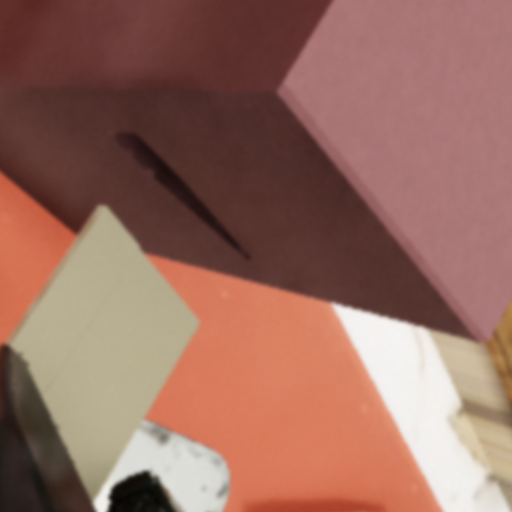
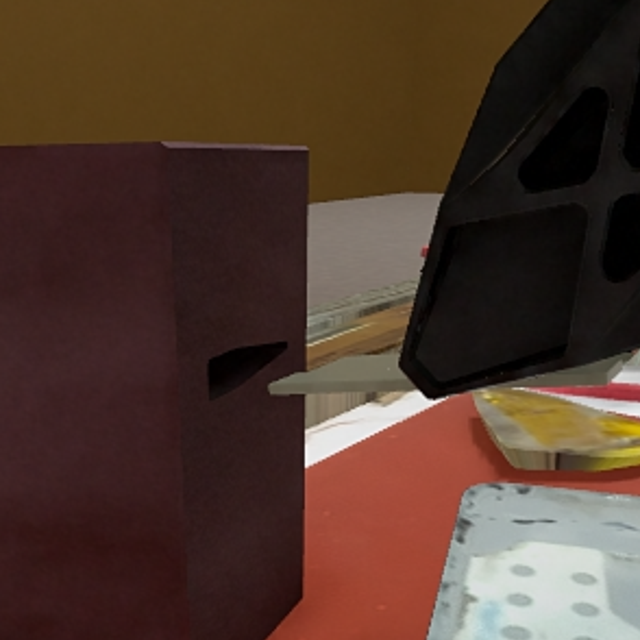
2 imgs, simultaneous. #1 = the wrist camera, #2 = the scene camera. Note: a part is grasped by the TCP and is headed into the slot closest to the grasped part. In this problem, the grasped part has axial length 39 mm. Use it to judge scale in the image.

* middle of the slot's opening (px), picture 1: (189, 200)
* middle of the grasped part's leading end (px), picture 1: (153, 266)
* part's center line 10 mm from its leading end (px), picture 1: (106, 340)
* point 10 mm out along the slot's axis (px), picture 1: (140, 278)
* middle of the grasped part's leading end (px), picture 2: (309, 372)
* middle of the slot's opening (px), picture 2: (251, 361)
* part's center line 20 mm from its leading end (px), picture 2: (454, 366)
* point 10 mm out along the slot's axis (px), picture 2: (321, 368)
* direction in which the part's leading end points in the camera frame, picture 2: [-0.81, -0.04, 0.59]
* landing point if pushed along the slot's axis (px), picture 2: (256, 366)
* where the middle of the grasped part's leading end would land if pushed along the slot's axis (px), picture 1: (190, 206)

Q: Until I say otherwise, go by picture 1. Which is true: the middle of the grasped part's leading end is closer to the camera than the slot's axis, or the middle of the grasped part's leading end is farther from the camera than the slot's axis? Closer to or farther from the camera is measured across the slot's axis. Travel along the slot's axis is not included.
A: farther

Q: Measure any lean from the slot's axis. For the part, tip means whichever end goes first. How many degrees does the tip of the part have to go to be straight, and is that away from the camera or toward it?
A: 12.7°, toward the camera

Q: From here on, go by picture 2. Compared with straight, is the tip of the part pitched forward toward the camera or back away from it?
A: The tip is pitched back away from the camera.
